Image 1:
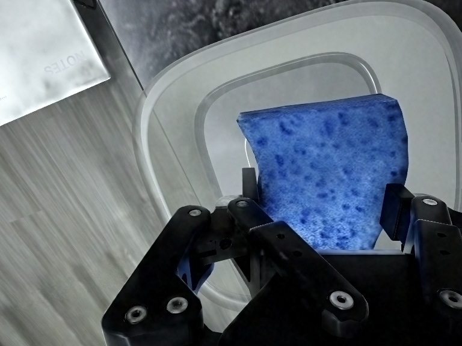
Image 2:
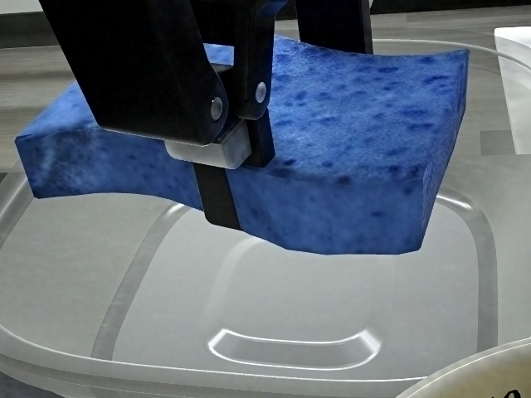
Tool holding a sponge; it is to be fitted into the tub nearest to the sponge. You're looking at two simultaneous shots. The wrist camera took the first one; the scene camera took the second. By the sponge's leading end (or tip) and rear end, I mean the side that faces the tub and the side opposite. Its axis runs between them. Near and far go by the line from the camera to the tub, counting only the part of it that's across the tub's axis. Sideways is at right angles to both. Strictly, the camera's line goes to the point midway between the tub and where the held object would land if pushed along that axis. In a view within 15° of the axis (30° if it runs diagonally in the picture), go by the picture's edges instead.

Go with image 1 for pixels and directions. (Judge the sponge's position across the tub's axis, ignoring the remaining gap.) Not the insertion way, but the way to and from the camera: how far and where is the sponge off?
8.1 mm too far from the camera
